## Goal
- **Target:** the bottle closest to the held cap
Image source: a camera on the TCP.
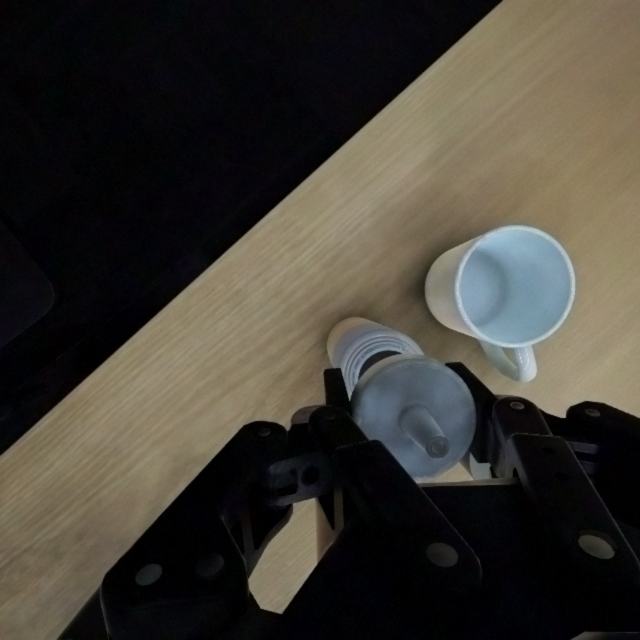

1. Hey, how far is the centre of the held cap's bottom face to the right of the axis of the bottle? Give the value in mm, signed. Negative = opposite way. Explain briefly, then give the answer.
Leading end at (407, 411), bottle at (388, 380)
Gap along the axis ≈ 65.7 mm
Pushed straight on, it lands at (376, 375)
Its miss has a component of 12.2 px to the left
Scale that way ≈ 2.02 px/mm
Offset = 12.2 / 2.02 = 6.0 mm
So: -6.0
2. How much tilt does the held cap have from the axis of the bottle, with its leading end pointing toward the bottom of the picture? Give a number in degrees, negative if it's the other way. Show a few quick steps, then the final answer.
Leading end at (407, 411)
30 mm back along its center line: (434, 442)
If it were straight, that would be at (433, 442)
The difference has a component of 0.1 px toward the bottom of the picture
At about 3.66 px/mm, that's 0.1 / 3.66 = 0.0 mm
Its rear end leans asin(0.0 / 30) = 0° that way
So: 0
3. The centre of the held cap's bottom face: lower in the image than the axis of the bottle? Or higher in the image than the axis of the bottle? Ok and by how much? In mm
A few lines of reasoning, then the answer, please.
Leading end at (407, 411), bottle at (388, 380)
Gap along the axis ≈ 65.7 mm
Pushed straight on, it lands at (376, 375)
Its miss has a component of 5.3 px toward the top of the picture
Scale that way ≈ 2.01 px/mm
Offset = 5.3 / 2.01 = 2.6 mm
So: 2.6 mm higher
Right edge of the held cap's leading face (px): (465, 411)
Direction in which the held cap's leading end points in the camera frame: [-0.03, -0.06, 1.00]
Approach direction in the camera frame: [-0.03, -0.06, 1.00]
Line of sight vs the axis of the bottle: 16°
